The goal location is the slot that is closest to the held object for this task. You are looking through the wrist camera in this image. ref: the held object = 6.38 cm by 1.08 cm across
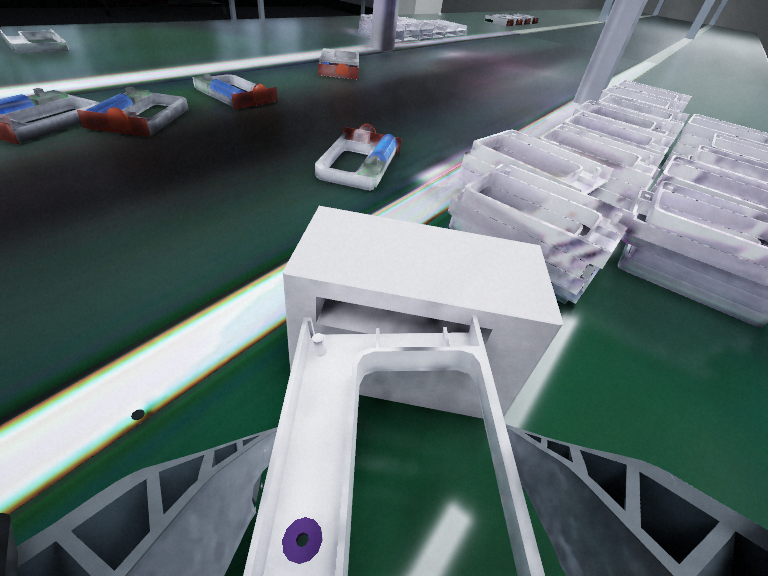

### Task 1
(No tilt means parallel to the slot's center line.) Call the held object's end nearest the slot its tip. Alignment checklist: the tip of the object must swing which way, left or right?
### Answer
right

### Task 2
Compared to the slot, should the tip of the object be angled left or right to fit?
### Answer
Right.

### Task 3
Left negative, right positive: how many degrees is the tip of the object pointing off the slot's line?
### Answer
-8°

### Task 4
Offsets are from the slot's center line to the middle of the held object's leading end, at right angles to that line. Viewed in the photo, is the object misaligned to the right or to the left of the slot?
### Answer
Left

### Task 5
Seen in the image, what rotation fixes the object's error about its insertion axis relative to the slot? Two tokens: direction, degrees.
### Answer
clockwise 8

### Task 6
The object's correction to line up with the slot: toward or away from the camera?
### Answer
Away

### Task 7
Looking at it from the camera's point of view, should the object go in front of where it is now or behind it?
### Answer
behind
